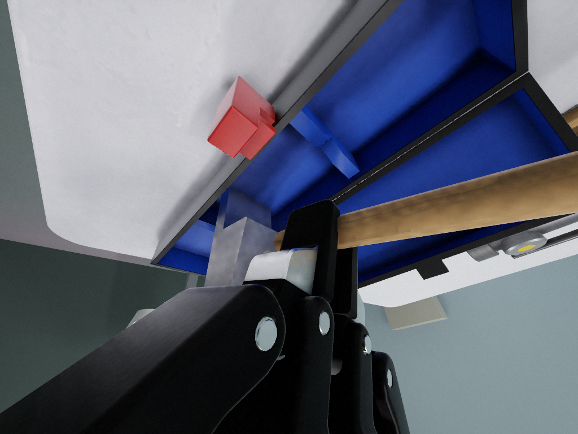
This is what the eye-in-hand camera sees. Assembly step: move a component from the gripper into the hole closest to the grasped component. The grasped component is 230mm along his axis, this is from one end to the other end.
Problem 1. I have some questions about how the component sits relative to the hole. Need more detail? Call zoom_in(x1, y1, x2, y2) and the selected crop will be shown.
zoom_in(210, 200, 320, 310)
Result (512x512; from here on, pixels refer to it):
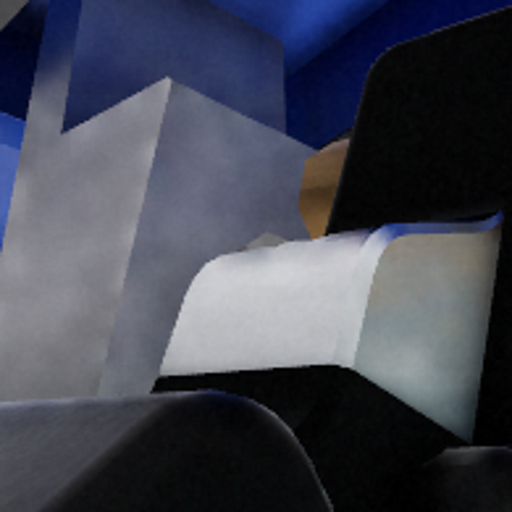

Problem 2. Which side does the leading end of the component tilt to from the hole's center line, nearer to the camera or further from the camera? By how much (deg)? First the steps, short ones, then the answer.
Leading end at (335, 205)
10 mm back along its center line: (411, 189)
If it were straight, that would be at (404, 183)
The difference has a component of 5.1 px further from the camera
At about 6.81 px/mm, that's 5.1 / 6.81 = 0.7 mm
Its tail end leans asin(0.7 / 10) = 4° that way, so its leading end points nearer to the camera
=> Nearer, 4°

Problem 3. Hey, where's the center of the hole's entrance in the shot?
(276, 294)

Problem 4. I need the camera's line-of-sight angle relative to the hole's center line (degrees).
39°

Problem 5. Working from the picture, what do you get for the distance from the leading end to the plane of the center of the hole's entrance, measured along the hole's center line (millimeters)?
12.7 mm

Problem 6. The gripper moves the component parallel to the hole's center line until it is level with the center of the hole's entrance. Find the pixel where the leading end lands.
(261, 228)

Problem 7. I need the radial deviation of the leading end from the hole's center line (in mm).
7.5 mm
